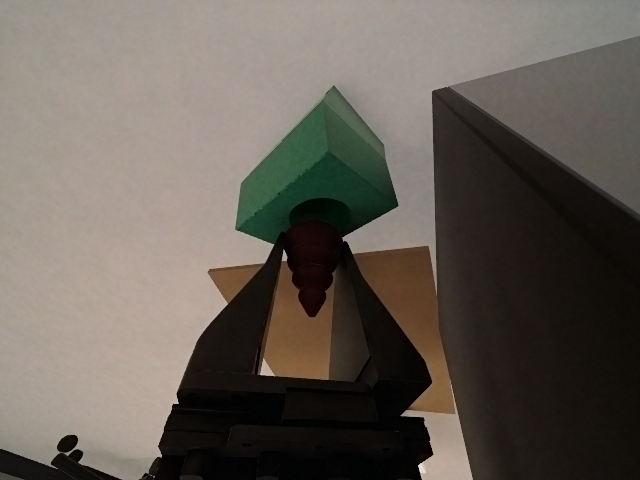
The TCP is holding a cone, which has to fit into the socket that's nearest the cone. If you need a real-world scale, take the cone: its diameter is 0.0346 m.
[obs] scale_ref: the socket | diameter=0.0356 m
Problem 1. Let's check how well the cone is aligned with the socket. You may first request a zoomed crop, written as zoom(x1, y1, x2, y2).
zoom(200, 170, 410, 380)
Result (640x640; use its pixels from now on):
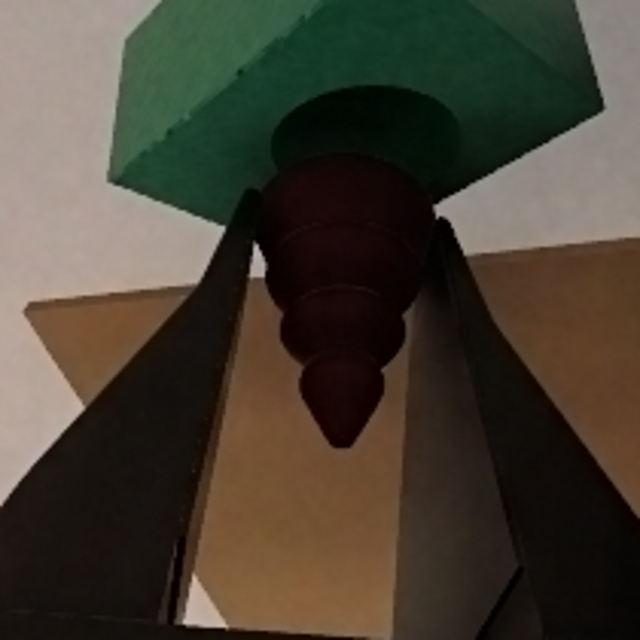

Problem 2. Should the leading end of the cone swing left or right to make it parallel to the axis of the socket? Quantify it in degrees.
left, 3 degrees

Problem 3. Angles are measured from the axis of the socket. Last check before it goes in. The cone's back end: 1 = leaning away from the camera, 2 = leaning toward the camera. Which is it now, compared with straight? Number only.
2

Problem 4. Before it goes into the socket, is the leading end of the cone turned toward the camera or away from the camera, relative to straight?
away

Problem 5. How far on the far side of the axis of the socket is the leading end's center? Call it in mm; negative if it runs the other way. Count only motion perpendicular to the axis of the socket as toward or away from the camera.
10.8

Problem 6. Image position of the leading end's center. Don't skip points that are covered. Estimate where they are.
[344, 201]

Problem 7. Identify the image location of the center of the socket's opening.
[366, 148]

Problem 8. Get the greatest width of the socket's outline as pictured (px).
192 px

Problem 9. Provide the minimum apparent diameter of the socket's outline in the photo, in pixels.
114 px

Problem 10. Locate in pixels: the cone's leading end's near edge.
[340, 144]

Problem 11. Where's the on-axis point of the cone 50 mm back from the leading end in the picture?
[341, 435]

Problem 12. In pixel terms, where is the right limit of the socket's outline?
[462, 142]

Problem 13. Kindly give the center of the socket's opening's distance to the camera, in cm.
14.9 cm

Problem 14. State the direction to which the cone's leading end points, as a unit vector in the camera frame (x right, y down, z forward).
[-0.01, -0.72, 0.70]

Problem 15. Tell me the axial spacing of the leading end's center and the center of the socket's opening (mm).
4.4 mm

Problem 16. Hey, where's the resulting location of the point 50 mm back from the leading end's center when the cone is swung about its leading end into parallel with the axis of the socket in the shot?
[360, 462]

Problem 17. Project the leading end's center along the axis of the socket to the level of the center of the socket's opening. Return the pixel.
[343, 182]

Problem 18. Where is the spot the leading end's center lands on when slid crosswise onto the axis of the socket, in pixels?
[368, 168]

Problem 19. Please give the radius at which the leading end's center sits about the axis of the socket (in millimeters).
11.9 mm
